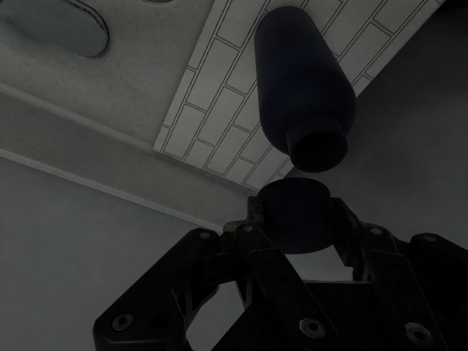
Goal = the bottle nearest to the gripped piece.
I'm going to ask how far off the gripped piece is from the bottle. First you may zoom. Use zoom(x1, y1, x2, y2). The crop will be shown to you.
zoom(200, 90, 420, 310)
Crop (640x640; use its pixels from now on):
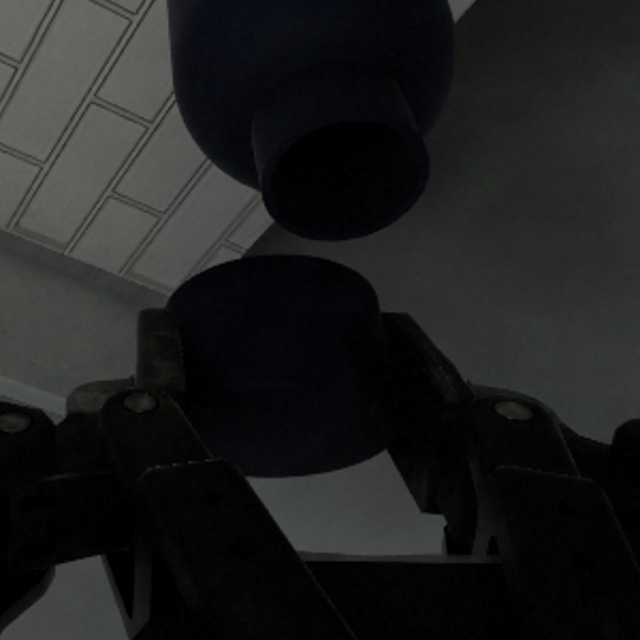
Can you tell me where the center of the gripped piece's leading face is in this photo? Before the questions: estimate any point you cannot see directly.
(268, 311)
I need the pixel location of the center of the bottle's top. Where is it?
(344, 181)
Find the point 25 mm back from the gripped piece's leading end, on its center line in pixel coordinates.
(280, 427)
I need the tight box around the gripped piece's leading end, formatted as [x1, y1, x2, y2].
[163, 251, 377, 360]
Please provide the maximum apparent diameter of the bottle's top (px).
172 px
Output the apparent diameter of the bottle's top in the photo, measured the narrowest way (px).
124 px
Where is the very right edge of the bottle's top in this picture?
(430, 161)
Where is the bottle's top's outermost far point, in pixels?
(354, 239)
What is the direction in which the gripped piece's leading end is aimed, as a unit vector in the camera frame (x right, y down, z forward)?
[0.03, -0.81, 0.58]
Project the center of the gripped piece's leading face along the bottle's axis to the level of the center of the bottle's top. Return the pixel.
(251, 209)
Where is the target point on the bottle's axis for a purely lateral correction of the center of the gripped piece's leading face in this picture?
(374, 282)
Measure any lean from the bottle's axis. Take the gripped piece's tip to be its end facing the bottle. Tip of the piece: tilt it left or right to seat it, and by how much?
Left by 4°
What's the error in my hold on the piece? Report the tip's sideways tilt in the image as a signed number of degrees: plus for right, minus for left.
4°
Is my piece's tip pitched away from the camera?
No.
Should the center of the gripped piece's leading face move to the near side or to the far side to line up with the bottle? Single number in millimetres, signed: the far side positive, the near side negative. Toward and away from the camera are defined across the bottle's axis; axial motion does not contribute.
-2.1
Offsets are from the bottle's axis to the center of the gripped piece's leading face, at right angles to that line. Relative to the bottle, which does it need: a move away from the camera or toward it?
toward
